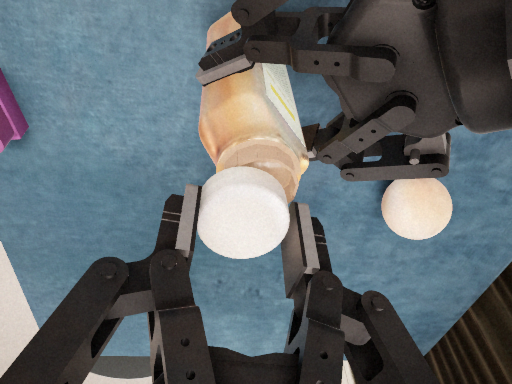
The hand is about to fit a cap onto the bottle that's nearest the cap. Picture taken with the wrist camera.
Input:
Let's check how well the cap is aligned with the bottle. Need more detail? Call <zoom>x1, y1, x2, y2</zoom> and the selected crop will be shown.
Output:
<zoom>120, 90, 310, 280</zoom>
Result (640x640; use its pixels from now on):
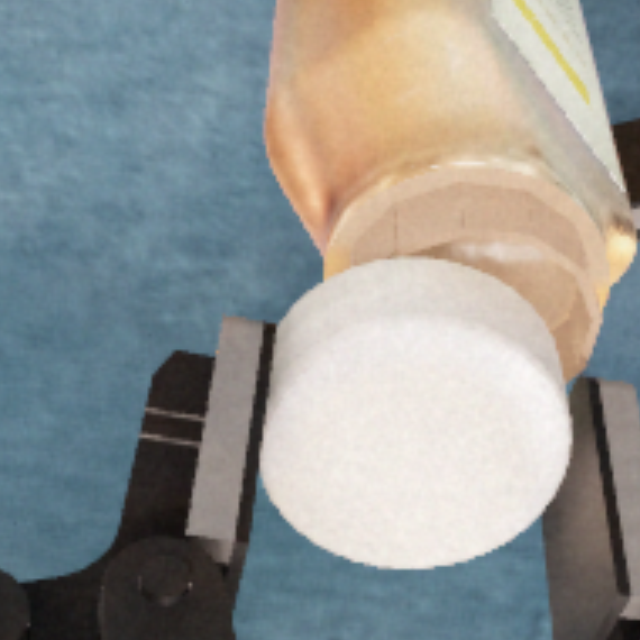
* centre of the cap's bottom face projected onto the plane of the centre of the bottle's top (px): (410, 359)
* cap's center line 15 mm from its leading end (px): (415, 454)
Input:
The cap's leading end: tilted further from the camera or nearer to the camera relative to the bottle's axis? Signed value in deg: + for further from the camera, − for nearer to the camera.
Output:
8
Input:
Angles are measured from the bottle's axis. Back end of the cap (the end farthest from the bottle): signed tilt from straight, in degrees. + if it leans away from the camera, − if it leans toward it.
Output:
-8°
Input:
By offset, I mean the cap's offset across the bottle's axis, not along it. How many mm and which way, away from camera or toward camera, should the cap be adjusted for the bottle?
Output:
5 mm toward the camera.
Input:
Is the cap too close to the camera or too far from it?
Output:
Too far
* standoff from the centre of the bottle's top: 5 mm
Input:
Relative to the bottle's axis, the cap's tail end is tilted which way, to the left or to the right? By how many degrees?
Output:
right, 1°
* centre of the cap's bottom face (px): (411, 384)
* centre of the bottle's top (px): (472, 332)
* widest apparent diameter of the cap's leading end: 297 px
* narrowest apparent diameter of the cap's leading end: 242 px
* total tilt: 8°
